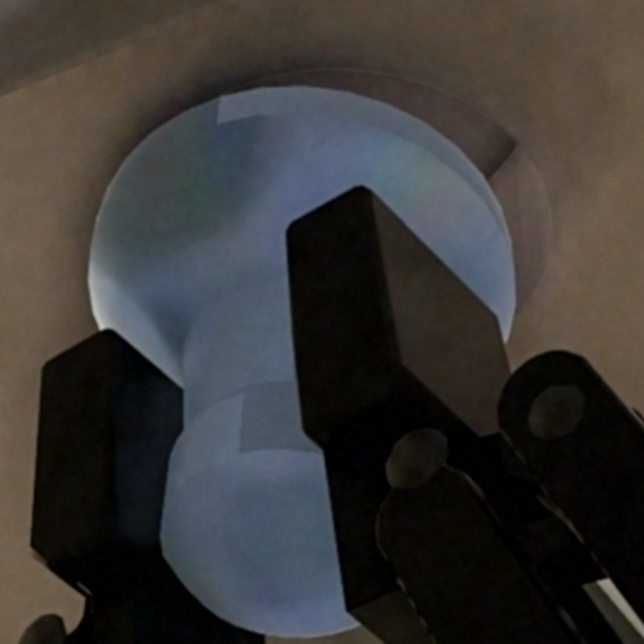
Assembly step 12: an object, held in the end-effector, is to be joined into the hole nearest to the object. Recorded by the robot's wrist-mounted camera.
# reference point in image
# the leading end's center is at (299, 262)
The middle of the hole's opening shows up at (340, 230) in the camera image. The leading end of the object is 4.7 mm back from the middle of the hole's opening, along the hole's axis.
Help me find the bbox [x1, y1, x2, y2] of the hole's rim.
[136, 68, 552, 374]

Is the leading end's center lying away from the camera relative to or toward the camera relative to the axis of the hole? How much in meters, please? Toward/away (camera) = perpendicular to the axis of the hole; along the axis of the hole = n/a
toward, 0.0005 m

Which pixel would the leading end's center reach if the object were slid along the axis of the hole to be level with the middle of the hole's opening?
(301, 224)

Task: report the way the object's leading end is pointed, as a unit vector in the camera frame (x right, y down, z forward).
[0.14, -0.45, 0.88]

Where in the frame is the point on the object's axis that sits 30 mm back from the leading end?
(287, 524)

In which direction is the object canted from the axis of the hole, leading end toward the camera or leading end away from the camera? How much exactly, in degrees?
away, 6.6°

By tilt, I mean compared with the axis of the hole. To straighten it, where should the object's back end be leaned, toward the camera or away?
It should be leaned away from the camera.

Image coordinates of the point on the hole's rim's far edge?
(335, 375)

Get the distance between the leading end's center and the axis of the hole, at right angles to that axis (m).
0.0034 m
